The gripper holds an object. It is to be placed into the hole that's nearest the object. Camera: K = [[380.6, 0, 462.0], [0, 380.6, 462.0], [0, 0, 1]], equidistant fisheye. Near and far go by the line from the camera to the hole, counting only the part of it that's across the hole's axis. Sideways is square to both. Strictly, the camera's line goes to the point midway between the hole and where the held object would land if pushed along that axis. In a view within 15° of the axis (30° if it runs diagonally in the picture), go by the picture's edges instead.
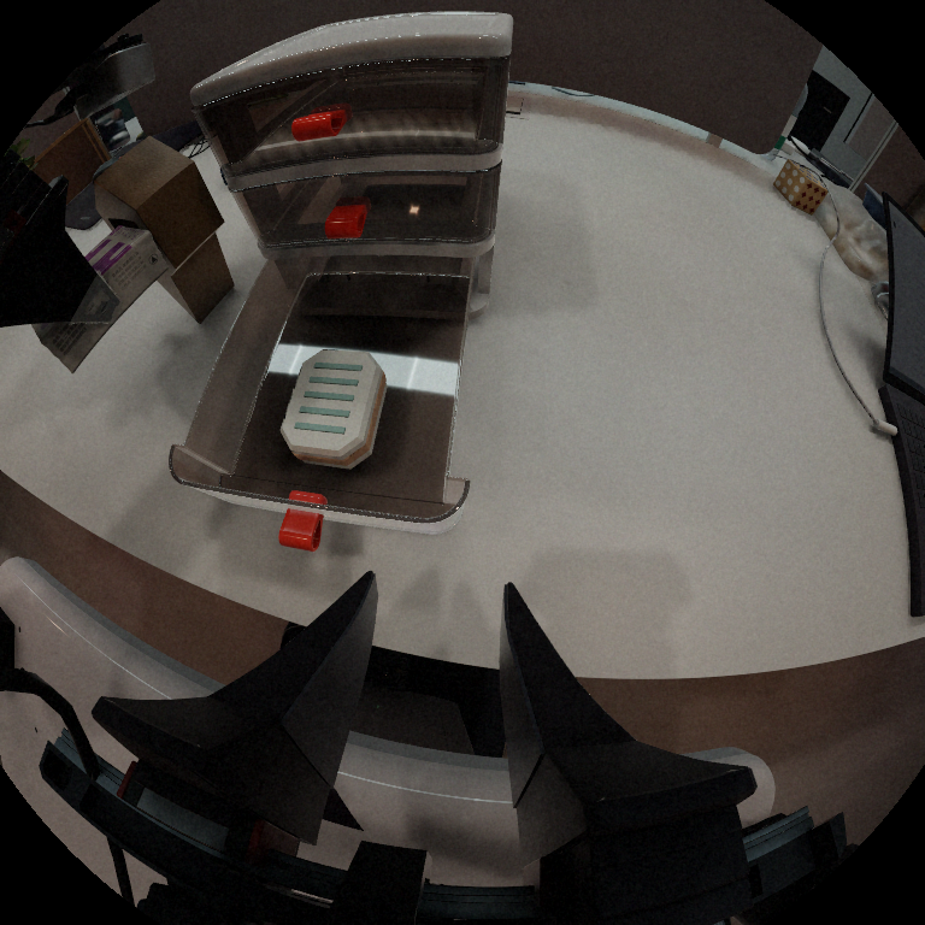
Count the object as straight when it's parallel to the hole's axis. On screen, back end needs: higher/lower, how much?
Lower, 5°

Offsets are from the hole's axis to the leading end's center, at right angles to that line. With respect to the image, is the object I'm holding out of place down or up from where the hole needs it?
down

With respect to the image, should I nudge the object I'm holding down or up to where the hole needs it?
up

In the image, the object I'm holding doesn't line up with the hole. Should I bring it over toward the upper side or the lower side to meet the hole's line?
upper

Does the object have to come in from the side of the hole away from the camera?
No

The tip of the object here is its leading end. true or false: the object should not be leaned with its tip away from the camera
true
